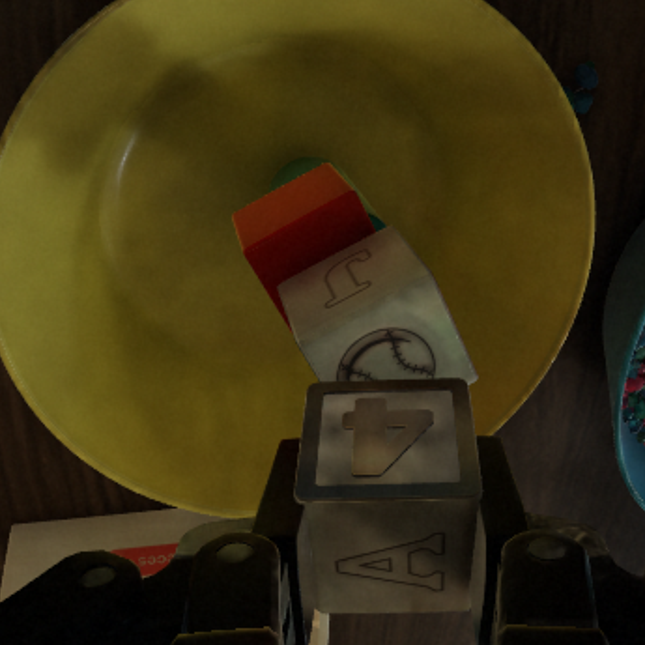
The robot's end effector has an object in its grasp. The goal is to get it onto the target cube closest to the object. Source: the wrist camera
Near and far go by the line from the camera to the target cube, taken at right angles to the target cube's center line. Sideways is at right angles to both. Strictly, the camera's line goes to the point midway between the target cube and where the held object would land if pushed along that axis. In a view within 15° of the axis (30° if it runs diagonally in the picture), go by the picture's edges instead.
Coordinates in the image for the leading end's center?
[390, 440]
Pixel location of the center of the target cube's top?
[393, 363]
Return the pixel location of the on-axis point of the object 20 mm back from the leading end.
[391, 515]
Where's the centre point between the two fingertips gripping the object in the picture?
[390, 484]
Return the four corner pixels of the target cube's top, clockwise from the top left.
[295, 343], [432, 271], [481, 381], [357, 446]
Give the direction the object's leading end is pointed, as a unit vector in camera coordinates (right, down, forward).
[0.06, -0.69, 0.72]
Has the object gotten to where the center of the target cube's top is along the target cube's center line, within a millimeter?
No
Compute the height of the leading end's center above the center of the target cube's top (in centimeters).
1.55
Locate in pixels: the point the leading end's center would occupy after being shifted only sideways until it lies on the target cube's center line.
[414, 402]
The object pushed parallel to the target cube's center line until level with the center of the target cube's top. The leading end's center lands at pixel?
[372, 399]
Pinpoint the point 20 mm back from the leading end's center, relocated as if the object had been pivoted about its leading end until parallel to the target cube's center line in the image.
[419, 505]
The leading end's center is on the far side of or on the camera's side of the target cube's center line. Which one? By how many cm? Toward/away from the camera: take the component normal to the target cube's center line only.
0.59 cm to the far side
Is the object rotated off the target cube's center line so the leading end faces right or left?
Right
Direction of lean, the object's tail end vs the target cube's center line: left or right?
Left
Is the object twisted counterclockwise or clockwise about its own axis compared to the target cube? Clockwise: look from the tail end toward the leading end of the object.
Clockwise
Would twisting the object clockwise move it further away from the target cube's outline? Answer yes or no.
Yes
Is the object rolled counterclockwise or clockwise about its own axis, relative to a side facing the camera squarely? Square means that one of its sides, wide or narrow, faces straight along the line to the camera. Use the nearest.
Counterclockwise
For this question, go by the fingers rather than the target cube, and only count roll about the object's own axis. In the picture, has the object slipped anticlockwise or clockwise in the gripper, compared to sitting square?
anticlockwise
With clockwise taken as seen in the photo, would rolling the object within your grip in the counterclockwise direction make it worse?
Yes
